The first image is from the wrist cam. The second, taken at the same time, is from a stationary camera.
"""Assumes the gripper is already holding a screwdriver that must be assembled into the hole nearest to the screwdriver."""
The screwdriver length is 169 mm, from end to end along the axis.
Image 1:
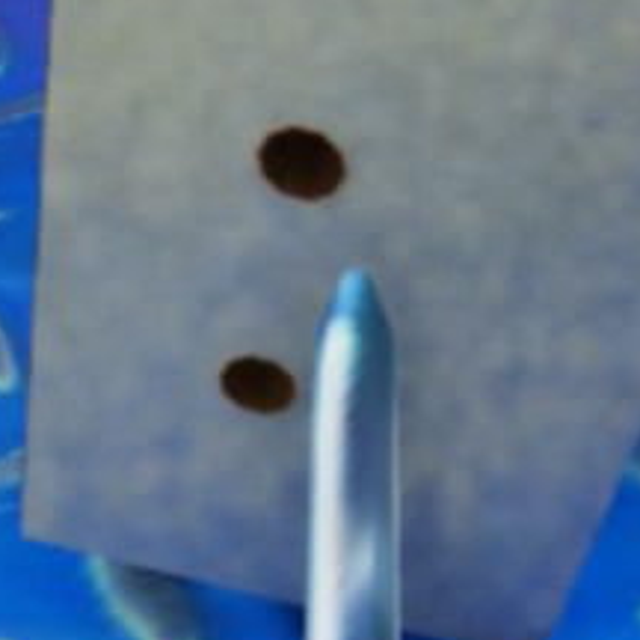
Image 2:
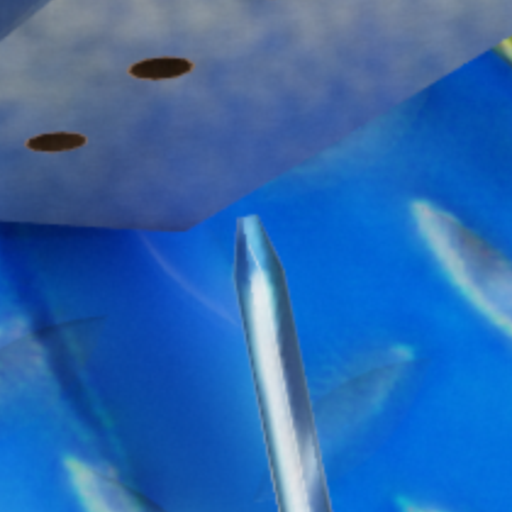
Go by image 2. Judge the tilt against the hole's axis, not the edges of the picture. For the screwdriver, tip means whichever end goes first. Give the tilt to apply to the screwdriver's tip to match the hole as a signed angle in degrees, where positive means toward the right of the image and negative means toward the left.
+4°
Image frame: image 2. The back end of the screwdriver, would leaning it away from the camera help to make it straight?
No
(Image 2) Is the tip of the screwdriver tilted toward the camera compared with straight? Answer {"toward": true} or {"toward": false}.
{"toward": true}
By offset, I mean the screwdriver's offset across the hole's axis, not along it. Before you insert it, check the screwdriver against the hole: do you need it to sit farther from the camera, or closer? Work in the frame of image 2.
Closer
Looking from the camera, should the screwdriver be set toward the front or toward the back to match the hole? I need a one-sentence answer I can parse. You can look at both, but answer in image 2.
It should be set toward the front.
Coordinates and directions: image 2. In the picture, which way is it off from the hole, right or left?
right
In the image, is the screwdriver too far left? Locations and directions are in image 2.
No
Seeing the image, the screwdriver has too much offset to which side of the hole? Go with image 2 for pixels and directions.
The right
